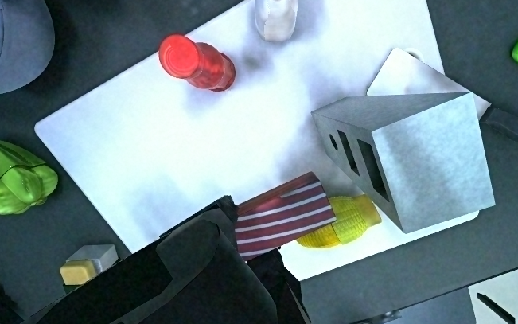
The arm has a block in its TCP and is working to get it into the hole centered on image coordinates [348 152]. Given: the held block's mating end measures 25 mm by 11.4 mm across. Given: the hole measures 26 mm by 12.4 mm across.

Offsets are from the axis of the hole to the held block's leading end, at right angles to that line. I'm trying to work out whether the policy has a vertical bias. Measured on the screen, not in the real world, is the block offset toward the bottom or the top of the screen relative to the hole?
Bottom
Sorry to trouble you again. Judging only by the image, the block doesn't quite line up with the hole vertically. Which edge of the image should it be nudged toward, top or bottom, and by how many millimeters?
Top, 16 mm
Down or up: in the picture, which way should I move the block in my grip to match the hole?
up
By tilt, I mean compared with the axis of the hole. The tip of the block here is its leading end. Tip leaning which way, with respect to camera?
Away from the camera.
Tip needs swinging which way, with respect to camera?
Toward the camera.
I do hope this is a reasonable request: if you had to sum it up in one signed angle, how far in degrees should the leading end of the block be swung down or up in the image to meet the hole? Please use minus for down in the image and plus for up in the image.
-4°
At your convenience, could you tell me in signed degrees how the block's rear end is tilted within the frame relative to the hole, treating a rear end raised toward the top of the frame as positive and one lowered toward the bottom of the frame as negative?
-4°
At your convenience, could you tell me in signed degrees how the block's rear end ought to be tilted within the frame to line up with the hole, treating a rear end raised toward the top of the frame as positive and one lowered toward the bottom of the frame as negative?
+4°
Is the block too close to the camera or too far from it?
Too close
